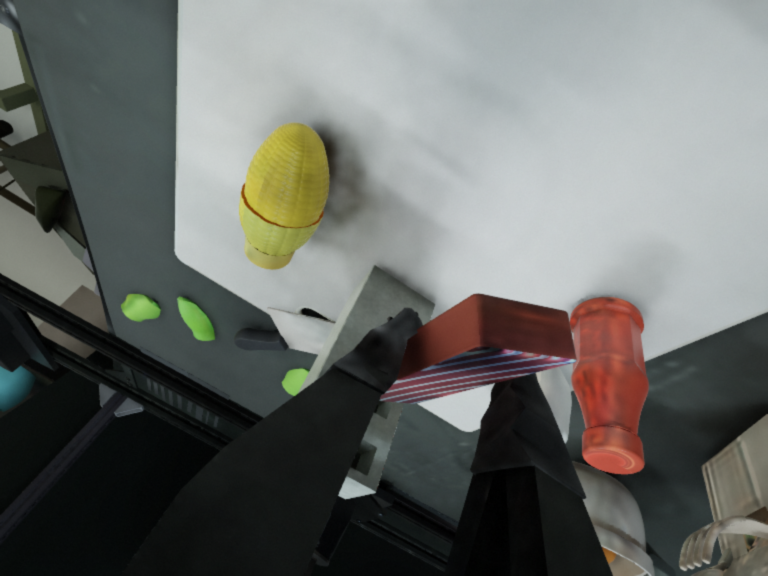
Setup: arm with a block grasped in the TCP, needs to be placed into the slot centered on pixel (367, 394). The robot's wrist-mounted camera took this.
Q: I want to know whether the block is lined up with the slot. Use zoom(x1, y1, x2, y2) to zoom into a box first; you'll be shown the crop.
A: zoom(170, 176, 570, 576)
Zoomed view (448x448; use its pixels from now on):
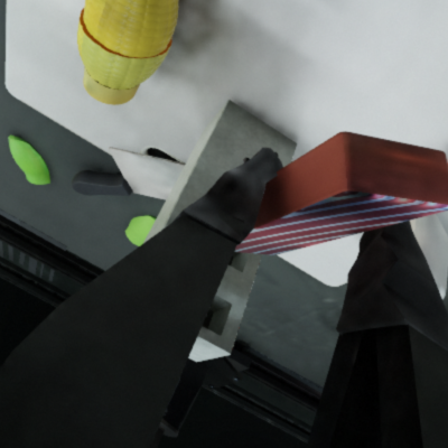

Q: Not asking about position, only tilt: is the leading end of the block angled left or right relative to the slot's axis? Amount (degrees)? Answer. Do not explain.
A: right, 5°

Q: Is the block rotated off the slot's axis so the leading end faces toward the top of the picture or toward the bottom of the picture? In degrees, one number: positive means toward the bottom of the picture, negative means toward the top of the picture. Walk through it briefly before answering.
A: Leading end at (241, 235)
50 mm back along its center line: (324, 201)
If it were straight, that would be at (335, 173)
The difference has a component of 30.4 px toward the bottom of the picture
At about 3.85 px/mm, that's 30.4 / 3.85 = 7.9 mm
Its back end leans asin(7.9 / 50) = 9° that way, so its leading end points toward the top of the picture
Final answer: -9

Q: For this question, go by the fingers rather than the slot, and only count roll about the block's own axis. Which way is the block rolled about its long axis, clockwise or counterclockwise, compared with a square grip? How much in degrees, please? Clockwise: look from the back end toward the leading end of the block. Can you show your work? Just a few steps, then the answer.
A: Across its leading end, its midline runs from (241, 252) to (242, 218)
Square in the fingers, that would run from (234, 250) to (248, 220)
So it's rolled about 24° counterclockwise
Final answer: counterclockwise, 24°

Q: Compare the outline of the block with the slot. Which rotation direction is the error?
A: Counterclockwise

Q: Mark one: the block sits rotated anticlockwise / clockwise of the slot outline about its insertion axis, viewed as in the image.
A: anticlockwise

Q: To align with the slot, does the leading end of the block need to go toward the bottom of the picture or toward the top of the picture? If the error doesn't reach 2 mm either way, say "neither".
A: up

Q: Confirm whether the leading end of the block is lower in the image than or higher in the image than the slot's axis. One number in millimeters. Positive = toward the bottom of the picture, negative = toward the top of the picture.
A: +8.8

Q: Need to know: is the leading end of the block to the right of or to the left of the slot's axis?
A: left

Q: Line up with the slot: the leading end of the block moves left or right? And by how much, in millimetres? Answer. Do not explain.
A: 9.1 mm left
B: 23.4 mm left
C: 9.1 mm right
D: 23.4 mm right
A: C

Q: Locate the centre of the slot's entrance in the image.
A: (221, 244)

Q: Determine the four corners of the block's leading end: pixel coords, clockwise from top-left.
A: (207, 214), (275, 221), (275, 255), (205, 249)

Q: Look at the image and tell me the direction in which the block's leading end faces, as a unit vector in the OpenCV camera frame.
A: [-0.38, 0.38, 0.85]

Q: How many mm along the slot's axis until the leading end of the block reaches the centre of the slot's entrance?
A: 36.0 mm

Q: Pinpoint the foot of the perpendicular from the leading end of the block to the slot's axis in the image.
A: (264, 214)

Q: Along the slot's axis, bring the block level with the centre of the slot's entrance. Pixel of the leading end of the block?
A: (199, 262)
